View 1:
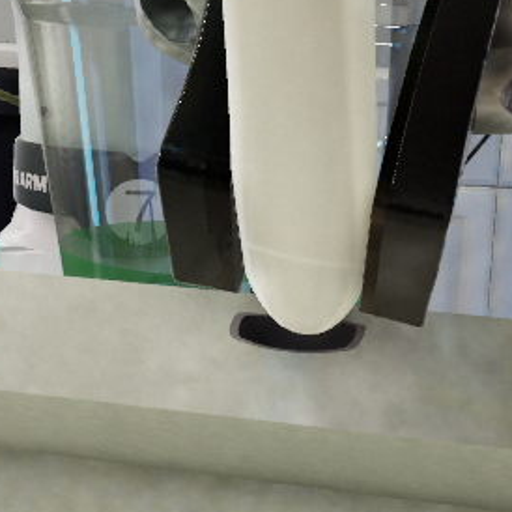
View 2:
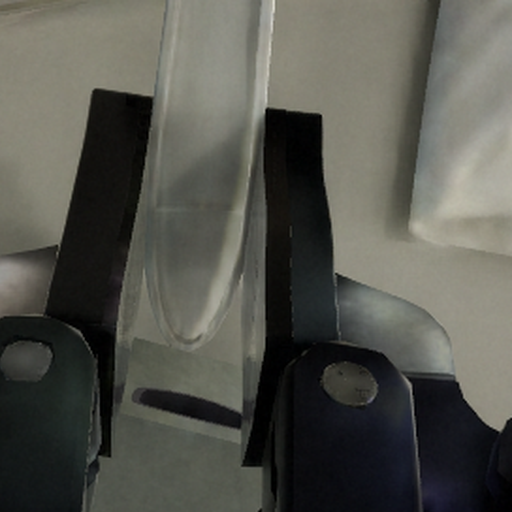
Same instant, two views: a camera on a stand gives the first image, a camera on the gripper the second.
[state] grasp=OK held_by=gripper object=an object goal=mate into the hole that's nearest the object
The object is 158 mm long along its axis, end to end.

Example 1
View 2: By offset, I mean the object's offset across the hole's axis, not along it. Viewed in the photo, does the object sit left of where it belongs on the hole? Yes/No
Yes
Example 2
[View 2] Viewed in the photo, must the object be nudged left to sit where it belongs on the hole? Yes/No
No
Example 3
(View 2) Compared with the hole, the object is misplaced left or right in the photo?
Left
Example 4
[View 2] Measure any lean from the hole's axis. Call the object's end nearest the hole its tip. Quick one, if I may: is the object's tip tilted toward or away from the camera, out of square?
Away
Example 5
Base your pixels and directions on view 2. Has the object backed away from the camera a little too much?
Yes
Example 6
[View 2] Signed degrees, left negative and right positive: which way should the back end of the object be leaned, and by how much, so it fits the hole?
+13°
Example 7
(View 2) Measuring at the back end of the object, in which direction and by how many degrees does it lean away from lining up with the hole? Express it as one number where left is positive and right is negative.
+13°
